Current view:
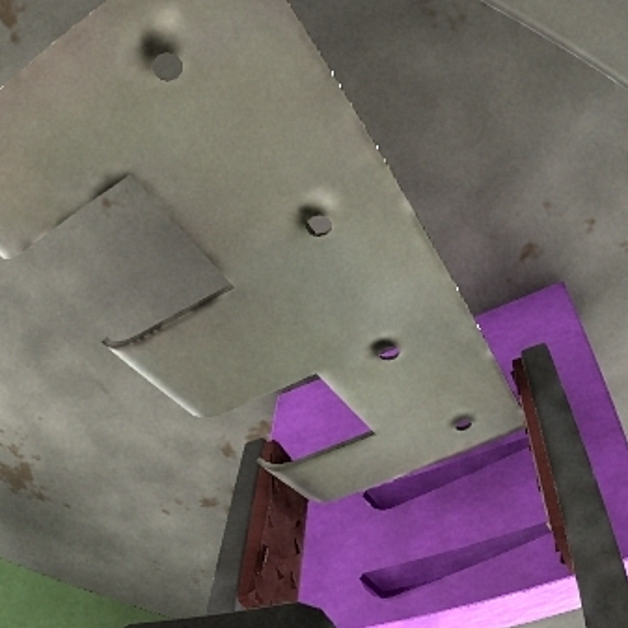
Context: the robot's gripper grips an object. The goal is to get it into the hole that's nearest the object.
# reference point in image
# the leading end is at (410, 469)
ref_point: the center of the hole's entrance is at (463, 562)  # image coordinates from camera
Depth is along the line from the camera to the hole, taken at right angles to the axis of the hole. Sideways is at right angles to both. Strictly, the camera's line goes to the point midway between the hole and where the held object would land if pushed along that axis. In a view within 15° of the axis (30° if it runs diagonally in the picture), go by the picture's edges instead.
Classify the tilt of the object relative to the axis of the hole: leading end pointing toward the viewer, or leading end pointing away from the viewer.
Away
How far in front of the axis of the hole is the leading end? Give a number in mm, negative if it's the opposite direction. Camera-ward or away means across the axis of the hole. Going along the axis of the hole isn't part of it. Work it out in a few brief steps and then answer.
Leading end at (410, 469), hole at (463, 562)
Gap along the axis ≈ 31.3 mm
Pushed straight in, it lands at (466, 541)
Its miss has a component of 15.4 px away from the viewer
Scale that way ≈ 3.36 px/mm
Offset = 15.4 / 3.36 = 4.6 mm
Final answer: -4.6
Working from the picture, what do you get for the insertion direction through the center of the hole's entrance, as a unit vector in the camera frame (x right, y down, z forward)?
[0.48, 0.70, 0.53]
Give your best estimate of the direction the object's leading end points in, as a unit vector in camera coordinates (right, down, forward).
[0.45, 0.56, 0.70]
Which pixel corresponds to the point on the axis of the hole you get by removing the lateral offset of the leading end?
(405, 493)
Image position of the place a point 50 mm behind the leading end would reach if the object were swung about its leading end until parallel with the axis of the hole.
(271, 287)
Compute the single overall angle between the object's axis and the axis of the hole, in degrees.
12 degrees
